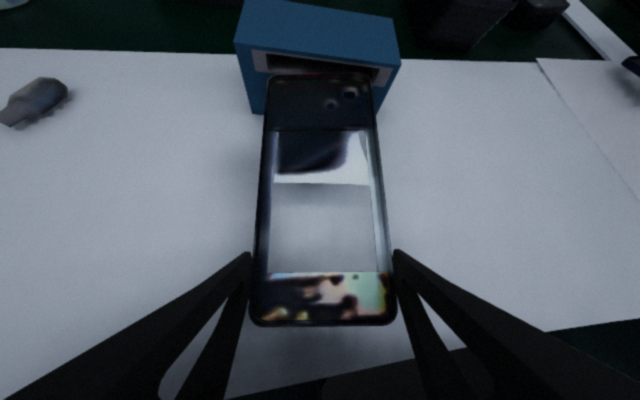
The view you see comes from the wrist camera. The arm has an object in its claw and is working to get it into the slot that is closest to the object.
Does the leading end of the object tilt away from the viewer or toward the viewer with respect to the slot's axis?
Toward
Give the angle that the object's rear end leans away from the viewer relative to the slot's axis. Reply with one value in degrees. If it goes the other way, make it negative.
4
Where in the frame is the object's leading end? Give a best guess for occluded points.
[319, 76]
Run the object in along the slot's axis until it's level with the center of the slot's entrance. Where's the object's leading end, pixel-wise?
[319, 74]
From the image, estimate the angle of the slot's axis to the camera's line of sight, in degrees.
35 deg
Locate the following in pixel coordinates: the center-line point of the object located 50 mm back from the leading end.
[320, 132]
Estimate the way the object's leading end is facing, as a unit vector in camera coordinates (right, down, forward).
[-0.01, -0.96, 0.29]
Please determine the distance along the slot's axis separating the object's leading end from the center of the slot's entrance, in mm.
2.2 mm
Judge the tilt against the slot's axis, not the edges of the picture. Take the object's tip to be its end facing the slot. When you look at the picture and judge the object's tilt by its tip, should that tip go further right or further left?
The tip should go further right.
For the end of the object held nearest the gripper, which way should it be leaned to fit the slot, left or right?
left
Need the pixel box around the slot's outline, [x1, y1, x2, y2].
[265, 53, 380, 84]
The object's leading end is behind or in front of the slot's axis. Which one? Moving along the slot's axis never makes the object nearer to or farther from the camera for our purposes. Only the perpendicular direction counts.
Behind
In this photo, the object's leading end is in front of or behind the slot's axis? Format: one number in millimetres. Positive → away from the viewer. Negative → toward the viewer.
3.8
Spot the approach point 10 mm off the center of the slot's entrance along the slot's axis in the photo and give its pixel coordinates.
[323, 79]
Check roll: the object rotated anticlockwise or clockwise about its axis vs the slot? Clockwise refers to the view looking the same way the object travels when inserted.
Anticlockwise
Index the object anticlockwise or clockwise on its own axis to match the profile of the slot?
Clockwise
